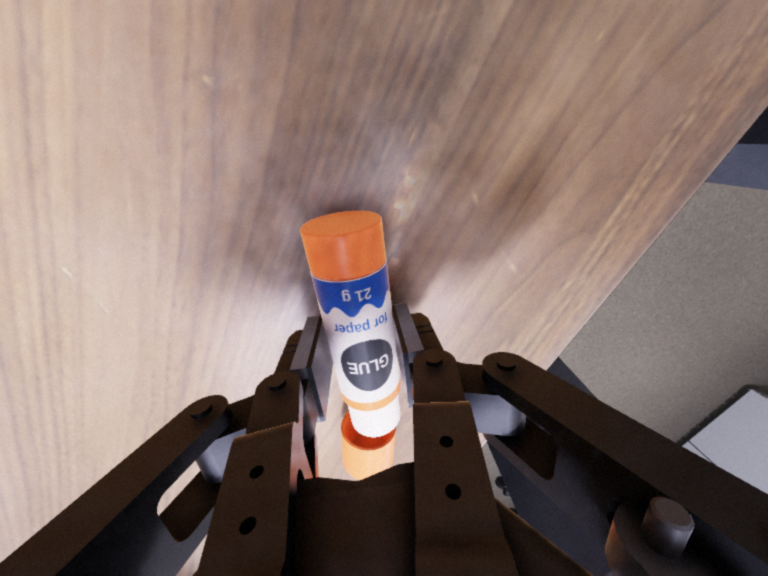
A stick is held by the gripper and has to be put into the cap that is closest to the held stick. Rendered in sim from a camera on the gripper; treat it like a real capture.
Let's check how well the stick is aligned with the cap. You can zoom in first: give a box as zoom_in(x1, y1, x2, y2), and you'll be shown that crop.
zoom_in(240, 250, 460, 470)
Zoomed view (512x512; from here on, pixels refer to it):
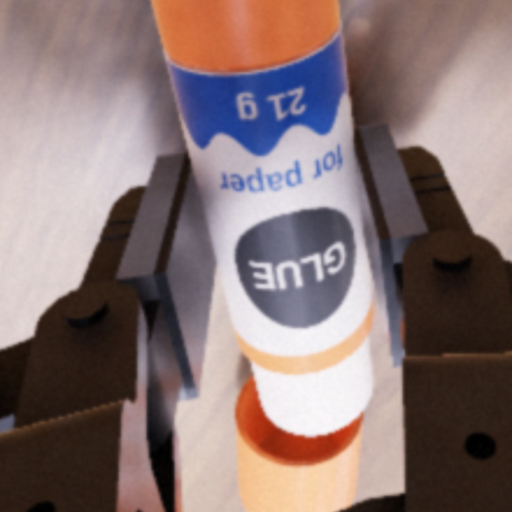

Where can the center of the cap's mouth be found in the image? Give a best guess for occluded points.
[299, 407]

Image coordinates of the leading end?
[316, 383]

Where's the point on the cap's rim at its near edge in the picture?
[297, 461]

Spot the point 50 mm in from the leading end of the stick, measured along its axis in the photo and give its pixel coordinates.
[282, 199]

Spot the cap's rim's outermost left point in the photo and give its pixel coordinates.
[241, 406]

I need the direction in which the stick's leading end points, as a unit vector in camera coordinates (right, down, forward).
[0.11, 0.87, 0.49]

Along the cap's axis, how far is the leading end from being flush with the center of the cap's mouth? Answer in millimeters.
7 mm

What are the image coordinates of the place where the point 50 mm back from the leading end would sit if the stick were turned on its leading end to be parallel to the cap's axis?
[323, 190]

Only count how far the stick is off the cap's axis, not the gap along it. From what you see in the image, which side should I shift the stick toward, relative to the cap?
The left

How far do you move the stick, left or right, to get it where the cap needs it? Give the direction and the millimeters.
3 mm left

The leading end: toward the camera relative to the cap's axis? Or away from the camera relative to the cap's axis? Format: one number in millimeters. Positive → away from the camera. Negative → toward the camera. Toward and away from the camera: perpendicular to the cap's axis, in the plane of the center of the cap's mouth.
1

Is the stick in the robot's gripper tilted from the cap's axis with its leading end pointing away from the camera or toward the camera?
Away

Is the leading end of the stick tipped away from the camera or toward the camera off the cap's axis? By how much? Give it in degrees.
Away, 2.7°

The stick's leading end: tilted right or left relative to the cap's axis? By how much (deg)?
Right, 8.4°
